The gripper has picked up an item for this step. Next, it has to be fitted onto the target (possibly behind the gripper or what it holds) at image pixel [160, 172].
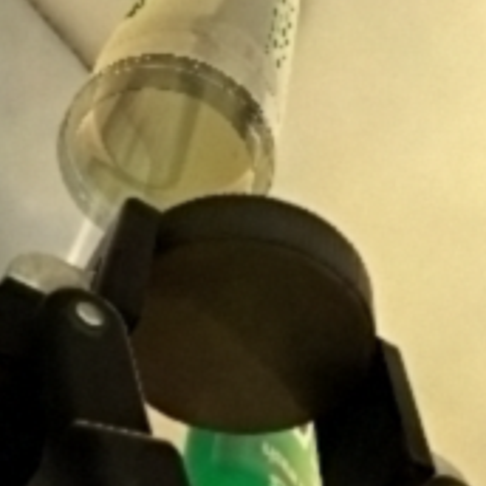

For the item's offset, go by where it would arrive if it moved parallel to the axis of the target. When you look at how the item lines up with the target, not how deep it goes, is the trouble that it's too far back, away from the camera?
Yes

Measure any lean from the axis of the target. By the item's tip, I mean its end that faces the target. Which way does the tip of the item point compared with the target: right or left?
Left

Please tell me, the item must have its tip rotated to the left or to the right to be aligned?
To the right.

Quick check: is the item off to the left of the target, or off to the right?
It's off to the right.

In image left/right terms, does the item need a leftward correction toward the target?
Yes

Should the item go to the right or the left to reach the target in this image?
The left

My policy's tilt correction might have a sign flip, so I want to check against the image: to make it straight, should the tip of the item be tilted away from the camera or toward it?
The tip should be tilted toward the camera.

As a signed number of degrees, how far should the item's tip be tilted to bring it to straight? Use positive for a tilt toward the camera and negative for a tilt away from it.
+5°
